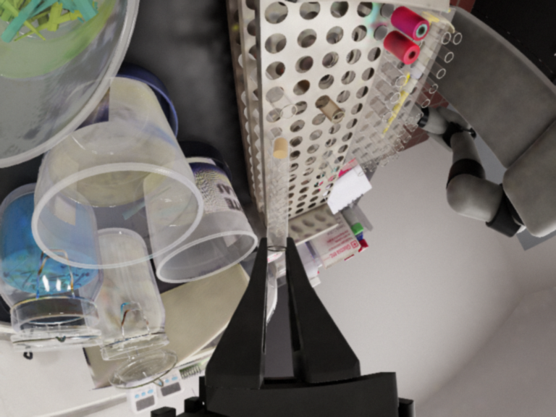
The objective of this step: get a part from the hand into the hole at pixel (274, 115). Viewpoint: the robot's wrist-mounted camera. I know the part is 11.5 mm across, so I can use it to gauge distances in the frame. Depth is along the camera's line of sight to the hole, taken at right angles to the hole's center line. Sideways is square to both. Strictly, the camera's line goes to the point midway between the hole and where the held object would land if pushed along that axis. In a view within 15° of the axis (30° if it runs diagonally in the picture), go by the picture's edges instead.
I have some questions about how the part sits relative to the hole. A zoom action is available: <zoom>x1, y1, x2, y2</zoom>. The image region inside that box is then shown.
<zoom>230, 80, 350, 200</zoom>
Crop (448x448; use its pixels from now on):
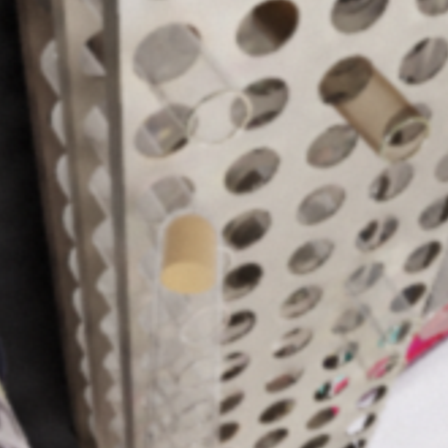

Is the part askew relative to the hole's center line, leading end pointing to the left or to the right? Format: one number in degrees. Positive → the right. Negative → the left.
27.0

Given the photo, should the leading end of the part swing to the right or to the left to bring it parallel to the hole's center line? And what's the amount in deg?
27.0° left

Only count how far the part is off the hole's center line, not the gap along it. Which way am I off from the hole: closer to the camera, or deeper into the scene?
Deeper into the scene.

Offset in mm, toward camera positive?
-4.9 mm
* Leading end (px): [190, 214]
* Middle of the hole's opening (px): [166, 131]
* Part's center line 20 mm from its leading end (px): [187, 308]
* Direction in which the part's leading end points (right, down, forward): [0.04, -0.92, 0.38]
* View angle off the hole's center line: 48.7°
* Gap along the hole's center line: 15.3 mm
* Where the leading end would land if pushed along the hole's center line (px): [154, 160]
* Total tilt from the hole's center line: 28.1°
